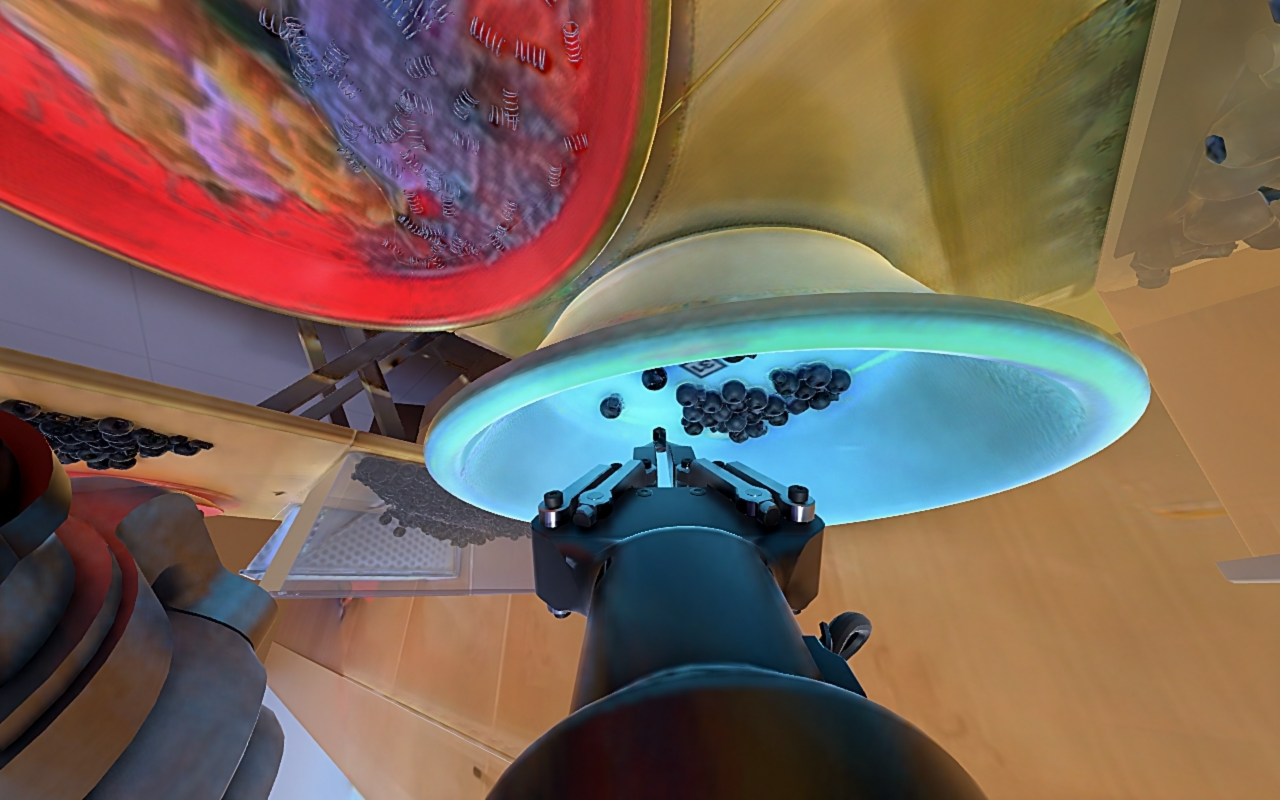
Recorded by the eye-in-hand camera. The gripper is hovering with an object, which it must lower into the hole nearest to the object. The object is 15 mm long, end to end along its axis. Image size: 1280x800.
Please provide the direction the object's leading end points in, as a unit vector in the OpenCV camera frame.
[-0.02, -0.85, 0.52]
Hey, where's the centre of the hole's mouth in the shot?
[654, 386]
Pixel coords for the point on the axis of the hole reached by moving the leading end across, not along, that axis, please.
[656, 428]
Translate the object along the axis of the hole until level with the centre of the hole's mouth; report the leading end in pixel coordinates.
[657, 385]
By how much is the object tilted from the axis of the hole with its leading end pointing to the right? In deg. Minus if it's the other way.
0
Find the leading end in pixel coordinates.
[659, 427]
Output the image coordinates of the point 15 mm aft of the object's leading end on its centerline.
[660, 449]
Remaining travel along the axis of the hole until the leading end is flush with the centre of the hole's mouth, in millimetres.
31 mm
